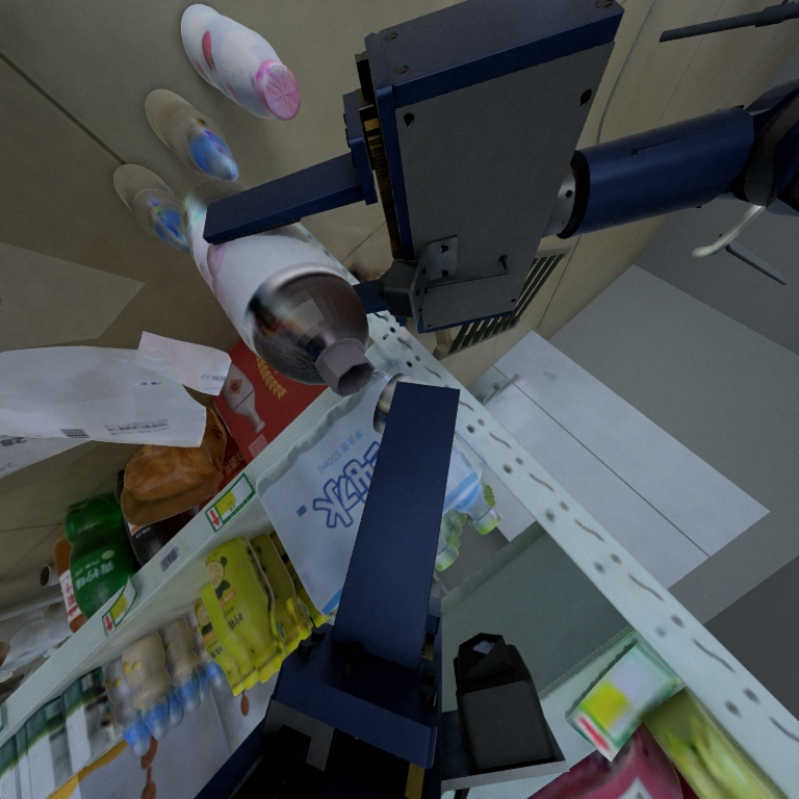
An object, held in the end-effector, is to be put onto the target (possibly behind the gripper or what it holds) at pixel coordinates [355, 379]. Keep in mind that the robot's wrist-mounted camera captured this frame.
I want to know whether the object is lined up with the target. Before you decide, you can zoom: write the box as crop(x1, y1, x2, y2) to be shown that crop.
crop(320, 310, 450, 440)
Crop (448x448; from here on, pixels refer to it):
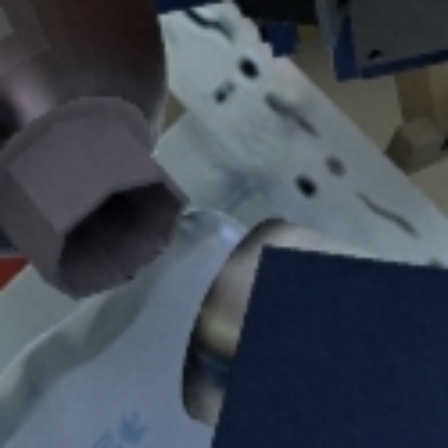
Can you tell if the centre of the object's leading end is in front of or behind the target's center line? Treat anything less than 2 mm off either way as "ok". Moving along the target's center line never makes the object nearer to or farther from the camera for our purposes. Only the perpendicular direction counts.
ok
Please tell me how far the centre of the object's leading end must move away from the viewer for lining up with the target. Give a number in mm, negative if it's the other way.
1.2
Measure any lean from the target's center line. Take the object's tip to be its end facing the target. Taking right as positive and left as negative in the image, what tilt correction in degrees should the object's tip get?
24°
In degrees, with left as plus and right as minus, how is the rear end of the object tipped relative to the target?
-24°
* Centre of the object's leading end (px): (241, 320)
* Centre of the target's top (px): (120, 239)
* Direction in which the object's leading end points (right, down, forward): [-0.87, -0.37, 0.33]
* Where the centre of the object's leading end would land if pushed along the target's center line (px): (148, 210)
